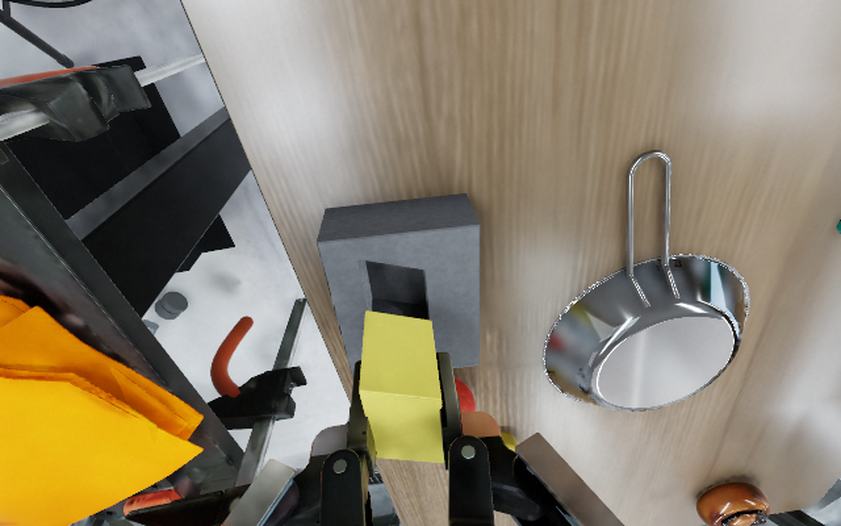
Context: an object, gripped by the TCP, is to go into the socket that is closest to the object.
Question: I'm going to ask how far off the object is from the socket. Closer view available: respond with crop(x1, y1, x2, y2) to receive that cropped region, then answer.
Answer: crop(280, 180, 540, 440)
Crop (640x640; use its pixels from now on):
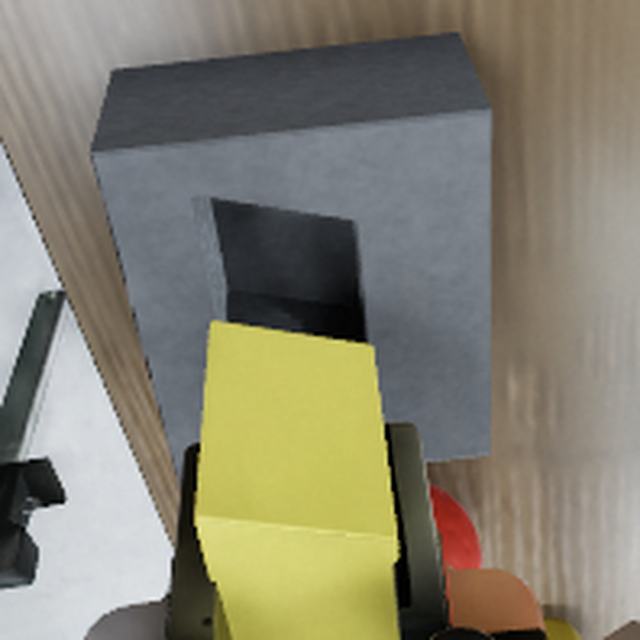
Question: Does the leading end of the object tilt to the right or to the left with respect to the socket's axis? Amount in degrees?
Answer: 1° right
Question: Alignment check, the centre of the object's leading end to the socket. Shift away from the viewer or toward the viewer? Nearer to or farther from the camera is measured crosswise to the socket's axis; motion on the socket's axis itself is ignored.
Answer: toward
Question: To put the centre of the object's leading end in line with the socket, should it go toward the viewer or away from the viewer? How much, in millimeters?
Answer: 8 mm toward
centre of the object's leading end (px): (304, 413)
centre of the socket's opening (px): (288, 295)
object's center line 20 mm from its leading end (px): (307, 503)
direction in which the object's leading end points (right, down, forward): [-0.06, -0.55, 0.83]
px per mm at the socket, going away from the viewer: 4.0
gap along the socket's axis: 24 mm
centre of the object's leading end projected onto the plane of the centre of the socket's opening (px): (299, 326)
